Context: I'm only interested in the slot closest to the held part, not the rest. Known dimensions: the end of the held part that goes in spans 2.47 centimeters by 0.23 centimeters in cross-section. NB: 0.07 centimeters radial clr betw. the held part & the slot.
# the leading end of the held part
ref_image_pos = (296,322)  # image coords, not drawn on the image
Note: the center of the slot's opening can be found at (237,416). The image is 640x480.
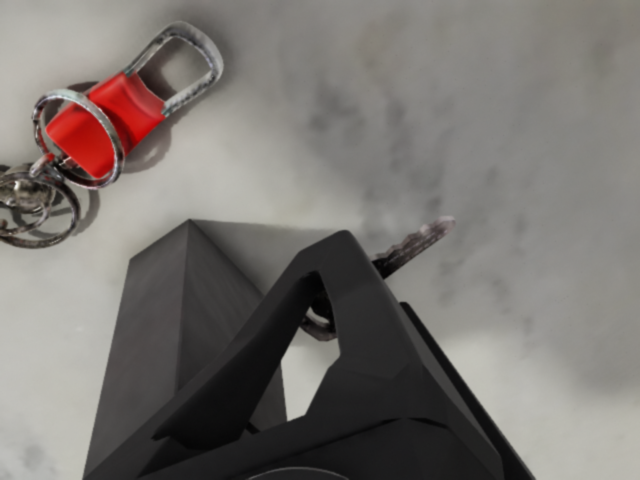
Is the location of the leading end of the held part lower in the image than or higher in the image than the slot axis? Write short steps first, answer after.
Leading end at (296,322), slot at (237,416)
Gap along the axis ≈ 26.5 mm
Pushed straight in, it lands at (211,374)
Its miss has a component of 48.8 px up in the image
Scale that way ≈ 3.96 px/mm
Offset = 48.8 / 3.96 = 12.3 mm
Final answer: higher
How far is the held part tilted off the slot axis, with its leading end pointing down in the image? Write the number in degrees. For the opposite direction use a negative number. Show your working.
Leading end at (296,322)
30 mm back along its center line: (398,256)
If it were straight, that would be at (399,259)
The difference has a component of 3.3 px up in the image
At about 4.22 px/mm, that's 3.3 / 4.22 = 0.8 mm
Its rear end leans asin(0.8 / 30) = 2° that way, so its leading end points down in the image
Final answer: 2
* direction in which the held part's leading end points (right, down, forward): [-0.81, 0.55, 0.19]
